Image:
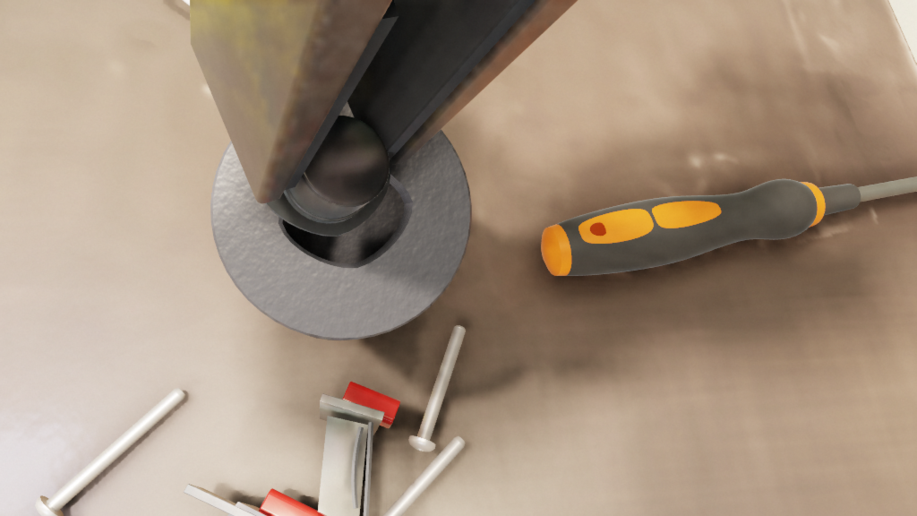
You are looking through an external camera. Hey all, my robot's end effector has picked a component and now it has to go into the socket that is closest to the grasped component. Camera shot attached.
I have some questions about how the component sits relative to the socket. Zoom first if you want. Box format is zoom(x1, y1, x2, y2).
zoom(180, 30, 530, 380)
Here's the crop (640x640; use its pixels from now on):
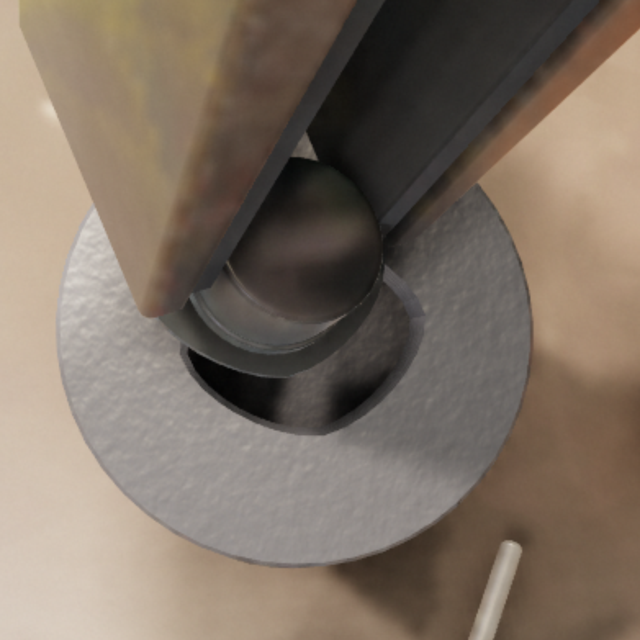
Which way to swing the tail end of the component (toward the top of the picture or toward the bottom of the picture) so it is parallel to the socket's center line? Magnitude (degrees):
Down, 10°
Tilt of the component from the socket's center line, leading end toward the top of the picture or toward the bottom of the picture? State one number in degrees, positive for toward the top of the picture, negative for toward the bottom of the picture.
-10
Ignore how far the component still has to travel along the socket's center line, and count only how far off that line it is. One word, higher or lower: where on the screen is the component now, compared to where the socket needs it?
higher
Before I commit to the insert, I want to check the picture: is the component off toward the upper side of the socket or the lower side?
It's off toward the upper side in the picture.
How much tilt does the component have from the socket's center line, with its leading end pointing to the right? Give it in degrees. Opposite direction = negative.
-13
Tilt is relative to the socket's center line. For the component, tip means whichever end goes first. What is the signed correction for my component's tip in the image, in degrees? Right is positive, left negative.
13°
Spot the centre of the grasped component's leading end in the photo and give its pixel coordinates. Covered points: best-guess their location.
(265, 275)
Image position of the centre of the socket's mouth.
(305, 334)
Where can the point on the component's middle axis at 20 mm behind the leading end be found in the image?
(322, 219)
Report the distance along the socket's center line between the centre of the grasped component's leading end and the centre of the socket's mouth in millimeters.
Unclear when looking along the axis: probably 2 to 15 mm. A look from the side would help.
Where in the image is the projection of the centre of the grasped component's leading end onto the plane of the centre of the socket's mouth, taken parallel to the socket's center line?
(265, 280)
